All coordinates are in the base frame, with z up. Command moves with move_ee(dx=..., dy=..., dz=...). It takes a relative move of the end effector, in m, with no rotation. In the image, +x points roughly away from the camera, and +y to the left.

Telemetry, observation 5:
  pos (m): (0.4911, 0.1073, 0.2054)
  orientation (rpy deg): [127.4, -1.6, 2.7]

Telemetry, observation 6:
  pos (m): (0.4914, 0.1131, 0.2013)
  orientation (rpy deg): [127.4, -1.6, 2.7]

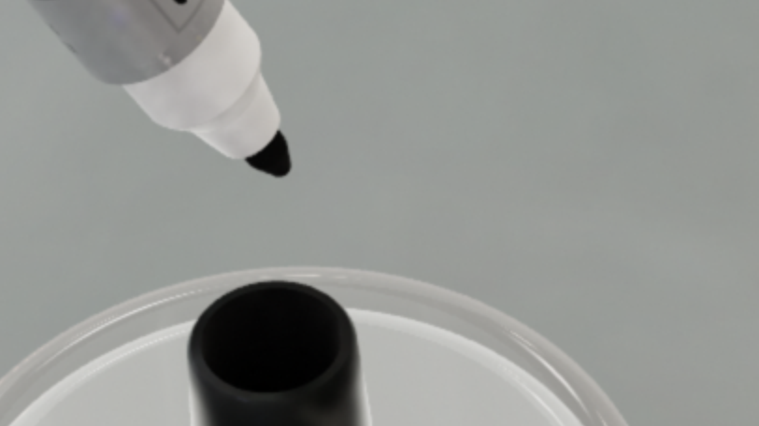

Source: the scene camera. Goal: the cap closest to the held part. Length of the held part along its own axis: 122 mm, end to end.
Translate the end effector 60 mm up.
move_ee(dx=0.0000, dy=0.0000, dz=0.0600)
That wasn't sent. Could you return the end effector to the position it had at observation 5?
move_ee(dx=-0.0003, dy=-0.0058, dz=0.0041)
